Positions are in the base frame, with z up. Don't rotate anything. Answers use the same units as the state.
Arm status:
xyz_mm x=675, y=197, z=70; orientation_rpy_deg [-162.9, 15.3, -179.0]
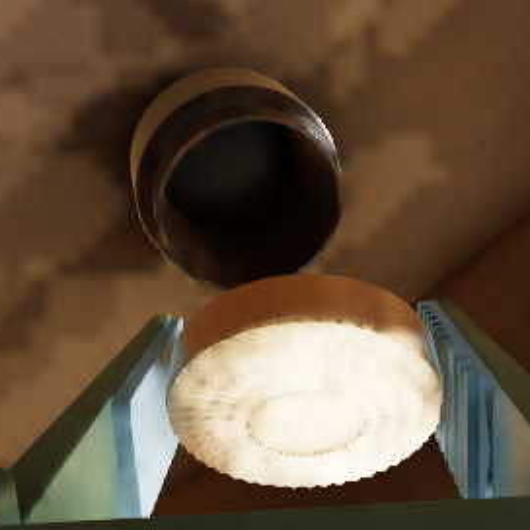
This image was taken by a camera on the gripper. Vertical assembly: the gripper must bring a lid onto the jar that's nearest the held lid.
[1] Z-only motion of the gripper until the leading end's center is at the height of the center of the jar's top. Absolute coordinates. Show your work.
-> Now at x=675, y=197, z=70
Move by x=0, y=0, z=-38
x: 675 + 0 = 675
y: 197 + 0 = 197
z: 70 - 38 = 32
=> x=675, y=197, z=32
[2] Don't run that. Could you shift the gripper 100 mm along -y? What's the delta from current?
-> x=0, y=-100, z=0
